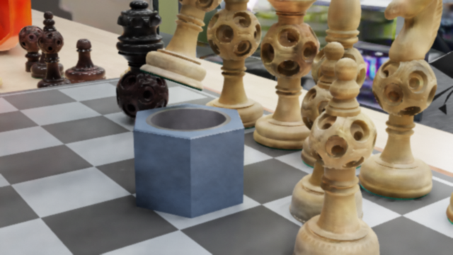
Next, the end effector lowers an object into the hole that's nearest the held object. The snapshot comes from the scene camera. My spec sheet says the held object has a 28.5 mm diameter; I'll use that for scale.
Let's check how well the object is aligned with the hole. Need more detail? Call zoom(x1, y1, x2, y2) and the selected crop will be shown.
zoom(50, 0, 270, 220)
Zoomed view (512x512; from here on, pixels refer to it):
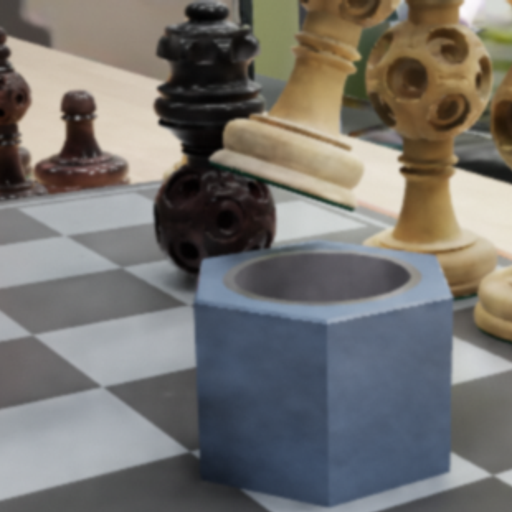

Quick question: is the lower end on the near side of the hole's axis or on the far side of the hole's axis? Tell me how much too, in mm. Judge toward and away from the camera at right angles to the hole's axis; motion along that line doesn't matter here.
Far side, 16 mm

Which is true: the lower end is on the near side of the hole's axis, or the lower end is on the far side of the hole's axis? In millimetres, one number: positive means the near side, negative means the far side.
-16

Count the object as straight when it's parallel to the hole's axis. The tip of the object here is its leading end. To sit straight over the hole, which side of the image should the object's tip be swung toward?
Right

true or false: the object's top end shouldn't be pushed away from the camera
true
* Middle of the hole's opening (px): (322, 275)
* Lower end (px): (281, 188)
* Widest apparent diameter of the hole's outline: 176 px
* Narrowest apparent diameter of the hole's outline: 49 px
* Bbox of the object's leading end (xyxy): [207, 164, 355, 213]
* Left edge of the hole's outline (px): (233, 277)
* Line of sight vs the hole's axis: 73°
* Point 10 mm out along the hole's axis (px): (321, 221)
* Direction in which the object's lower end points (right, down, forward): [-0.31, 0.95, 0.04]
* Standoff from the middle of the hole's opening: 12 mm
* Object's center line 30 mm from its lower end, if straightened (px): (278, 25)
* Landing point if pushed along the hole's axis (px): (282, 252)
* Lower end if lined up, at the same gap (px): (321, 208)
